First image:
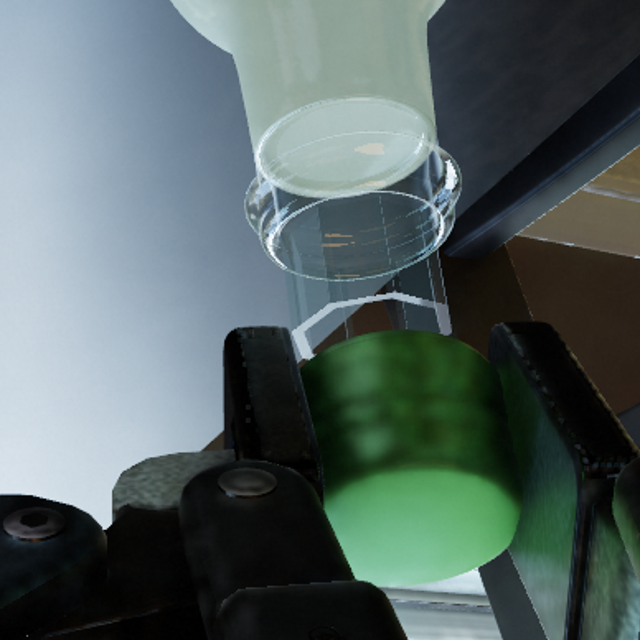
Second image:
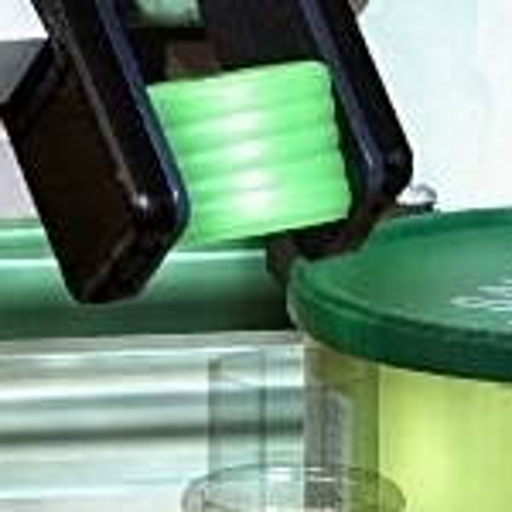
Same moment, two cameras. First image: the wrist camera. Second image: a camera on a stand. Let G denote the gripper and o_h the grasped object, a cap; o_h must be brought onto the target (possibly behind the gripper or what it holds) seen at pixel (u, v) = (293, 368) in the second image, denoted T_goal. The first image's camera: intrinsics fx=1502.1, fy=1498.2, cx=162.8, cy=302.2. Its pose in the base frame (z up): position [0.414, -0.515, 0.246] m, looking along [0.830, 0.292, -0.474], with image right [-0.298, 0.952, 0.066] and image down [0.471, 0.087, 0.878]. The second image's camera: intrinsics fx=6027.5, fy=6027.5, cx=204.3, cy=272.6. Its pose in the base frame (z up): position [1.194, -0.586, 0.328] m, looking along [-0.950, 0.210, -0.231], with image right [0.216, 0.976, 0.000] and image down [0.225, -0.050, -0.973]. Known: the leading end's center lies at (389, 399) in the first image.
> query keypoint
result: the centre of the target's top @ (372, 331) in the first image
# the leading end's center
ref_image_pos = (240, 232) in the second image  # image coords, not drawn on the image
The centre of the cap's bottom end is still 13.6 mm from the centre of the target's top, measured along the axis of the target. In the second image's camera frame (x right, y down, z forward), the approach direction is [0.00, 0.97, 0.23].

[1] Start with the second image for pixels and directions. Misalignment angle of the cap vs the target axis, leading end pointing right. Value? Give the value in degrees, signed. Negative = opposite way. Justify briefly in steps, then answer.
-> Leading end at (240, 232)
10 mm back along its center line: (226, 144)
If it were straight, that would be at (240, 145)
The difference has a component of 14.3 px left
At about 8.95 px/mm, that's 14.3 / 8.95 = 1.6 mm
Its tail end leans asin(1.6 / 10) = 9° that way, so its leading end points right
=> 9
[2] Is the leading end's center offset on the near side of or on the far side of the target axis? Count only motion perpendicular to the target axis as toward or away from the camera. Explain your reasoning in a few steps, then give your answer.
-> The second image: leading end at (240, 232), target at (293, 368)
The first image: leading end at (389, 399), target at (372, 331)
Let g be the gap along the axis, d the offset away from the second image's camera, and s the offset to the right in the second image
s ≈ -5.9 mm
In the second image it looks 15.2 mm out along the axis: 0.97 g + 0.25 d = 15.2
In the first image it looks 0.8 mm across the axis (right is positive): 0.66 d + 0.75 s = 0.8
Solving: g = 13.6 mm, d = 7.9 mm
=> far side
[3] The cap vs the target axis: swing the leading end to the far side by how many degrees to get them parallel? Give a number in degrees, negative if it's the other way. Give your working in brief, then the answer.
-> If it were straight, the cap would be seen about 77° from end-on
It's seen about 88° from end-on
Its tail end leans 88 - 77 = 11° to the far side, so its leading end points to the near side
=> 11
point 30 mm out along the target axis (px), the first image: (407, 563)
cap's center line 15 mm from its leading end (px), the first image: (406, 508)
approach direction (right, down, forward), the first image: [-0.07, -0.88, 0.47]
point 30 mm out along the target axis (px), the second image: (294, 103)
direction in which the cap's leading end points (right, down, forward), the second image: [0.16, 0.99, 0.05]
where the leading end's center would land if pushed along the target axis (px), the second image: (240, 350)
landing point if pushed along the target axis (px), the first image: (373, 294)
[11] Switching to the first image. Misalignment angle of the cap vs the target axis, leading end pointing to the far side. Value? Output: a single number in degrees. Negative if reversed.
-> 14
